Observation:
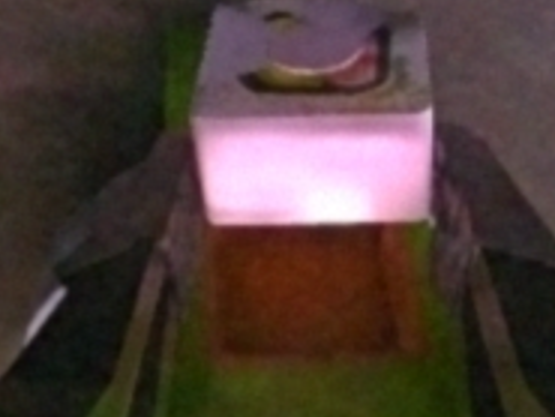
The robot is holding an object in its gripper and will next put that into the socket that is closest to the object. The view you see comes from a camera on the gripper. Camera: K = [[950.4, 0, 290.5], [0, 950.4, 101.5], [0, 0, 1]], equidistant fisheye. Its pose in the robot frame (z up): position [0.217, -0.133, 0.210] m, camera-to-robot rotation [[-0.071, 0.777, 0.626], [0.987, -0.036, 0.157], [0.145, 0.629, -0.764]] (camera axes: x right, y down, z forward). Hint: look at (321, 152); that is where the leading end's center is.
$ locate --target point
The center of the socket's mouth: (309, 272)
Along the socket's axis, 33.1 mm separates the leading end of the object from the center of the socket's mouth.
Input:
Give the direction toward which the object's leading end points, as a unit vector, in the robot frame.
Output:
[0.99, 0.13, 0.09]
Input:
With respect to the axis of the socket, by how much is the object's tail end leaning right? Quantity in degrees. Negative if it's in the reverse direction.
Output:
-8.6
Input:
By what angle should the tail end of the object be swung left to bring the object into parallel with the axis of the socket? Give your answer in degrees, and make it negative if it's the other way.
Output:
-8.6
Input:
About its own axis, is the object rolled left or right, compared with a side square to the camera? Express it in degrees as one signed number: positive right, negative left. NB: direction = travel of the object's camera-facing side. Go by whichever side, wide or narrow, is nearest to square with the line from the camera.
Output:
-4.5
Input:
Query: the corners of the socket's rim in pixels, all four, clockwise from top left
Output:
(210, 204), (385, 200), (420, 347), (219, 356)
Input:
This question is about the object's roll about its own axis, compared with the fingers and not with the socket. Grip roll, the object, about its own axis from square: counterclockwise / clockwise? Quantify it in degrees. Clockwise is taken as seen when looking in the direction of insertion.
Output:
3.2° clockwise
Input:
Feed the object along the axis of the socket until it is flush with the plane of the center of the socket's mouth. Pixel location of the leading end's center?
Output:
(306, 272)
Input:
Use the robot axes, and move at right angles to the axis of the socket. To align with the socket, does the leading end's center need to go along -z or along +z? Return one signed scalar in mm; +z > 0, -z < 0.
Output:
0
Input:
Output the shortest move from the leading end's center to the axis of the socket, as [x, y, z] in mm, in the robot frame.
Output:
[0.0, 0.7, 0.1]
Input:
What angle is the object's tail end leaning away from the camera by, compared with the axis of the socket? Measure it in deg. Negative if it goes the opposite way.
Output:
3.0
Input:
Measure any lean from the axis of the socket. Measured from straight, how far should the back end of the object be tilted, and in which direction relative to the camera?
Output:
3.0°, toward the camera
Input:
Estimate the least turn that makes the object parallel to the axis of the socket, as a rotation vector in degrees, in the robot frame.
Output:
[0, 5, -8]
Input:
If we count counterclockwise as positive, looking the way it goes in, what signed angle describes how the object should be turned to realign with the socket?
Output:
9.2°
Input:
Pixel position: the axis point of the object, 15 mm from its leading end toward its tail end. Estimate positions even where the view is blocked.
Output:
(316, 82)
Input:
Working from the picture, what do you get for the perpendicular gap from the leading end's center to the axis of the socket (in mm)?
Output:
1
